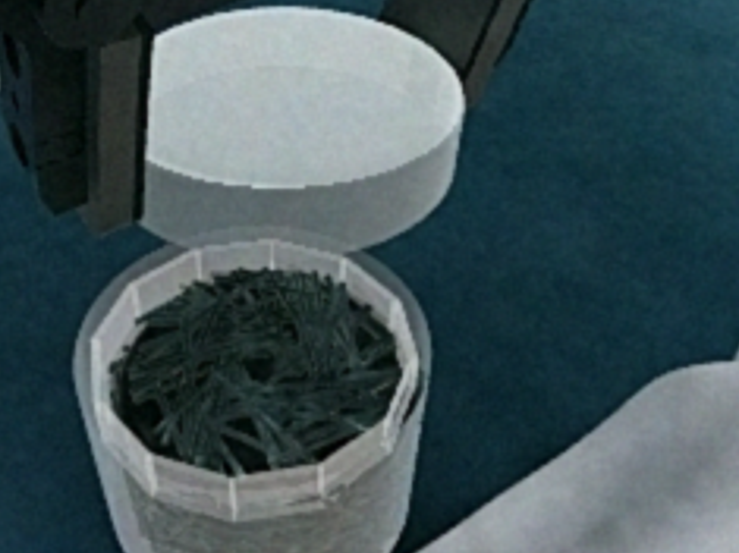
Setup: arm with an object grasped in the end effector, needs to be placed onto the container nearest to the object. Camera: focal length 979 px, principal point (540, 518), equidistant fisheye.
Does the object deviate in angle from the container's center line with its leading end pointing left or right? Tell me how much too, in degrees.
0°

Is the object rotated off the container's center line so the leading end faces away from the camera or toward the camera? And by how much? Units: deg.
1° toward

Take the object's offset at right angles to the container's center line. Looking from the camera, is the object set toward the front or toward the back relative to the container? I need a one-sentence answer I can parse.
It is set toward the back.

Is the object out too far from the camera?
Yes
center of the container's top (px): (252, 348)
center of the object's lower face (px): (281, 149)
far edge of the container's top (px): (252, 239)
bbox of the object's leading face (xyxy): [107, 66, 453, 260]
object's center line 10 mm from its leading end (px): (283, 94)
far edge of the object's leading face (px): (281, 66)
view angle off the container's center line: 43°
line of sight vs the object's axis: 56°
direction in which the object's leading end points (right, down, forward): [-0.19, 0.57, 0.80]
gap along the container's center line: 12.8 mm
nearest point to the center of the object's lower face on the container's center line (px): (249, 282)
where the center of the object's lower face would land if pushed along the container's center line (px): (279, 213)
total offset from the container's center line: 30.6 mm
